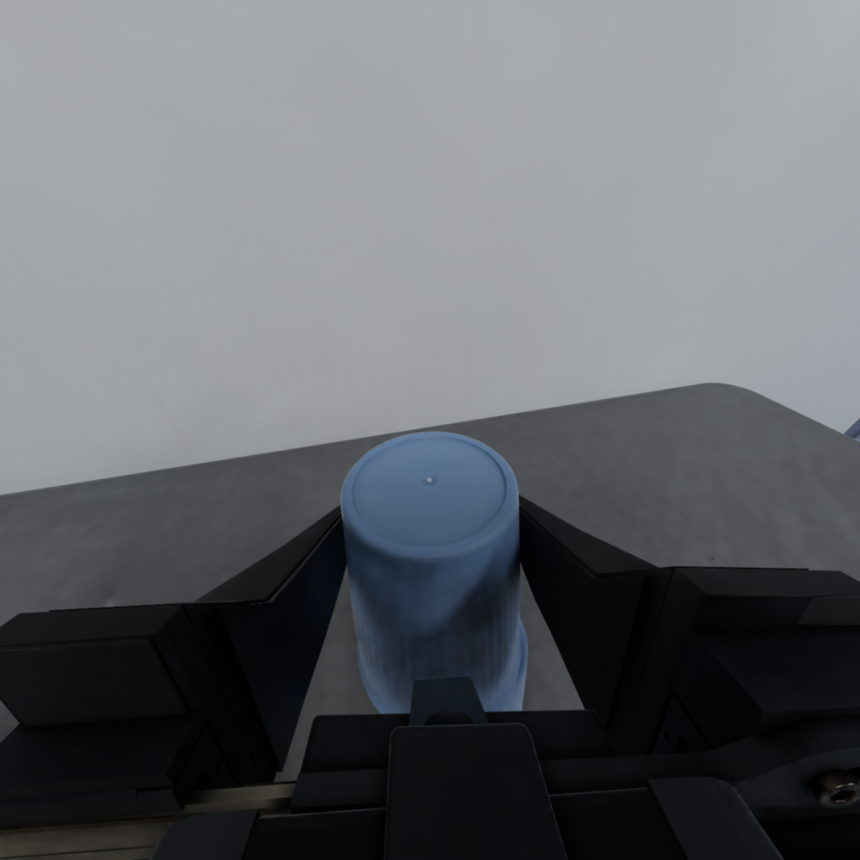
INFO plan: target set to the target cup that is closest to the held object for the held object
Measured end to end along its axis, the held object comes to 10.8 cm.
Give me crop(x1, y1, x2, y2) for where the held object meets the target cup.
crop(130, 390, 600, 860)
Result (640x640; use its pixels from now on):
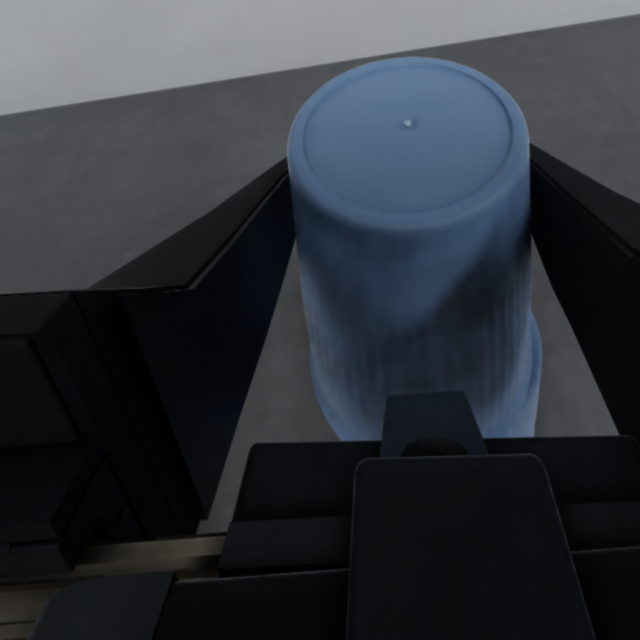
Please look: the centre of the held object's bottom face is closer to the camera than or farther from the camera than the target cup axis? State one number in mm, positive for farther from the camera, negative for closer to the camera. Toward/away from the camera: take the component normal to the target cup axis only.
-4
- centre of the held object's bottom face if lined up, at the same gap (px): (471, 322)
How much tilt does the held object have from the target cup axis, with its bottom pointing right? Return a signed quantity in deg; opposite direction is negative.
1
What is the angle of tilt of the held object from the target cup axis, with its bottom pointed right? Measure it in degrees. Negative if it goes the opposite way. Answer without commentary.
1
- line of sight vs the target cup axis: 18 deg
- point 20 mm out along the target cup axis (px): (473, 314)
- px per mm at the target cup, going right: 2.5
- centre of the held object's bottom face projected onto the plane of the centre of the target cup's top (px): (420, 336)
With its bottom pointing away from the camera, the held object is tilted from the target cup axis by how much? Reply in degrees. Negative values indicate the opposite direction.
-4
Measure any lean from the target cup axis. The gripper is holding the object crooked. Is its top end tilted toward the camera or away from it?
away
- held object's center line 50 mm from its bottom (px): (415, 254)
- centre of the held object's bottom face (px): (419, 325)
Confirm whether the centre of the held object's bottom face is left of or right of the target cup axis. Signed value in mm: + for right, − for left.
-20
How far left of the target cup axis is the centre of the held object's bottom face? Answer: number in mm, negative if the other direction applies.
20
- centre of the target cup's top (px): (470, 333)
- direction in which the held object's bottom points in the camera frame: [0.04, 0.83, 0.56]
